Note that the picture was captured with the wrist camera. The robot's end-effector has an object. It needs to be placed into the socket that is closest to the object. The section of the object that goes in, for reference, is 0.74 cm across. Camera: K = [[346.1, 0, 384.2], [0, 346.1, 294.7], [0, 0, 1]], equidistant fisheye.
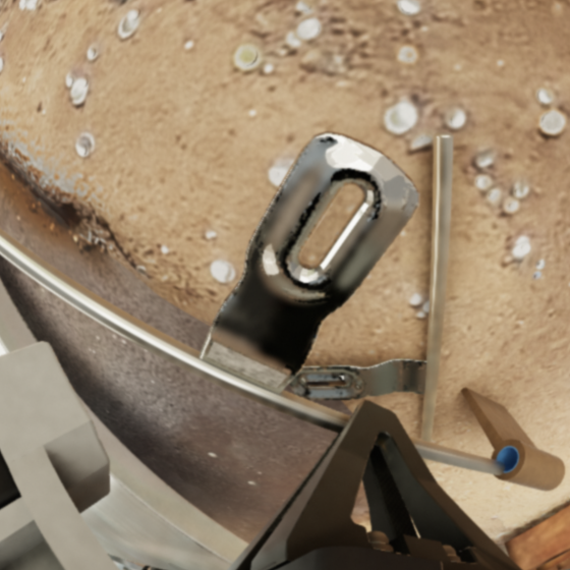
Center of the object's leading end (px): [500, 468]
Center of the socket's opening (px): [507, 459]
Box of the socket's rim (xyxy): [497, 447, 517, 471]
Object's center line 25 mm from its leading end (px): [467, 460]
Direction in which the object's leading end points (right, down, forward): [0.81, 0.45, 0.37]
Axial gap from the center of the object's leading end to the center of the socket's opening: 1 mm
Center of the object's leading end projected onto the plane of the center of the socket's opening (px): [501, 468]

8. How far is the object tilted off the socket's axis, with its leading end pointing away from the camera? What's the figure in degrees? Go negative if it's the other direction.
-0.7

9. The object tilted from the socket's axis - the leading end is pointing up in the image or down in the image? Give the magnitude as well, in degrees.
3.2° up

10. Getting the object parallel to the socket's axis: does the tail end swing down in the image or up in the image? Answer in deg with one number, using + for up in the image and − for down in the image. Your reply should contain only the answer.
3.2

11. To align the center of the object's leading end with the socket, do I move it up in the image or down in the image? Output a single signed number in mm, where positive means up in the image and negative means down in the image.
6

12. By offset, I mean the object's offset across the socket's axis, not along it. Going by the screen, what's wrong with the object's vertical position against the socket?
It's low

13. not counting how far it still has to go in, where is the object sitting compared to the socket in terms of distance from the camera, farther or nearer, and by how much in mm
farther, 1 mm

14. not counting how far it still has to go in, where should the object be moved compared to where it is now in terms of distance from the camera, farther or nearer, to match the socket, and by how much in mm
nearer, 1 mm
